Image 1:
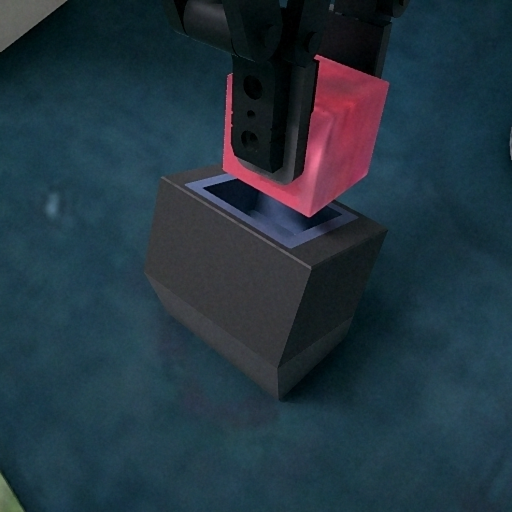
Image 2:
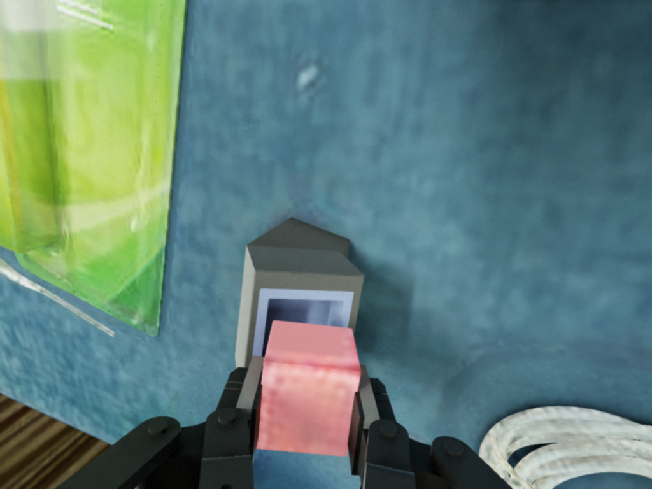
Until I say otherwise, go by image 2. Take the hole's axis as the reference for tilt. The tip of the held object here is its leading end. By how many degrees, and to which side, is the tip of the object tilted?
13° to the right

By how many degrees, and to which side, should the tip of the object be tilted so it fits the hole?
13° to the left

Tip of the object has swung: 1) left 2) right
2

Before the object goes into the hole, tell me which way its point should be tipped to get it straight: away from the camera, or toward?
Toward

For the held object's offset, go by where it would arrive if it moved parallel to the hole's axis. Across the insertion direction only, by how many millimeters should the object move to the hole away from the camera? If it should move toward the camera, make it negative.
-4.4 mm

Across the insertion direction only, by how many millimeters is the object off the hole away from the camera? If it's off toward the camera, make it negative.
+4.4 mm

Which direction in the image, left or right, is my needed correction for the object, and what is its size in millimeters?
Right, 2.1 mm

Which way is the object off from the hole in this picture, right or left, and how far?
Left, 2.1 mm
